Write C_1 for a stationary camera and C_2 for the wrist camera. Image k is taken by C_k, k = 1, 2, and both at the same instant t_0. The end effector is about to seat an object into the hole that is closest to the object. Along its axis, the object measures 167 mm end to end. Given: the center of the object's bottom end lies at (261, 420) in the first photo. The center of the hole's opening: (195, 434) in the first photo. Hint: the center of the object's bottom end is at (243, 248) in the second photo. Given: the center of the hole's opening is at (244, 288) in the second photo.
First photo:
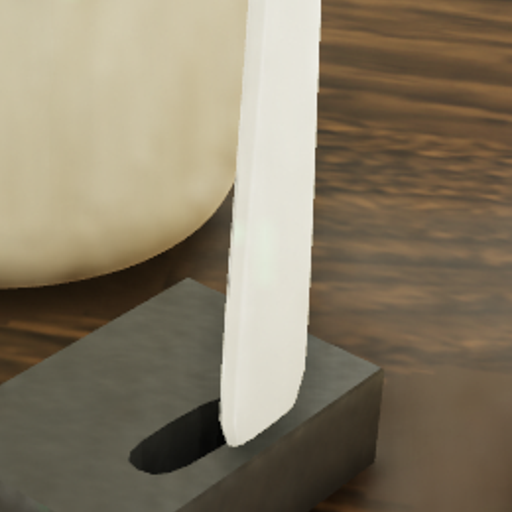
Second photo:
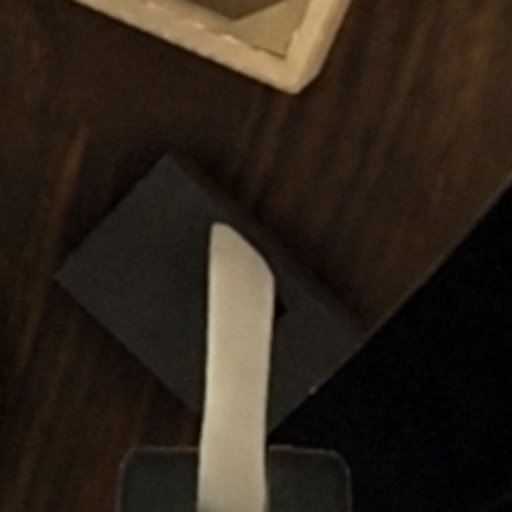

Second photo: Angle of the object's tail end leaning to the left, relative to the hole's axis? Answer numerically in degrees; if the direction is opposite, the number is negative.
-5

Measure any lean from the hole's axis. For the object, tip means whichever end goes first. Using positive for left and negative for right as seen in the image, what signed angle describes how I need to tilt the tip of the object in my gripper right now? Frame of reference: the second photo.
-5°
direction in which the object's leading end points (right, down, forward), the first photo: [-0.05, 0.82, 0.57]
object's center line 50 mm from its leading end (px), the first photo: (281, 58)
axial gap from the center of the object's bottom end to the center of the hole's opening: 1.8 mm
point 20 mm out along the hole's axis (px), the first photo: (203, 291)
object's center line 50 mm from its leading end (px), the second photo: (240, 317)
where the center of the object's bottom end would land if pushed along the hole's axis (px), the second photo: (244, 247)
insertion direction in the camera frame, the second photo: [0.17, -0.18, 0.97]
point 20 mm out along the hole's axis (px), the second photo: (233, 312)
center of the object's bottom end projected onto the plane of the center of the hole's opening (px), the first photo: (260, 433)

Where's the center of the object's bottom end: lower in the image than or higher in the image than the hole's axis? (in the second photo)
higher
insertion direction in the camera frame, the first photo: [-0.07, 0.87, 0.49]

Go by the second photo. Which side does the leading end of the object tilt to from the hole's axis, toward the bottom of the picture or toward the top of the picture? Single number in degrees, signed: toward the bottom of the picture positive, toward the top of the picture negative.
-1
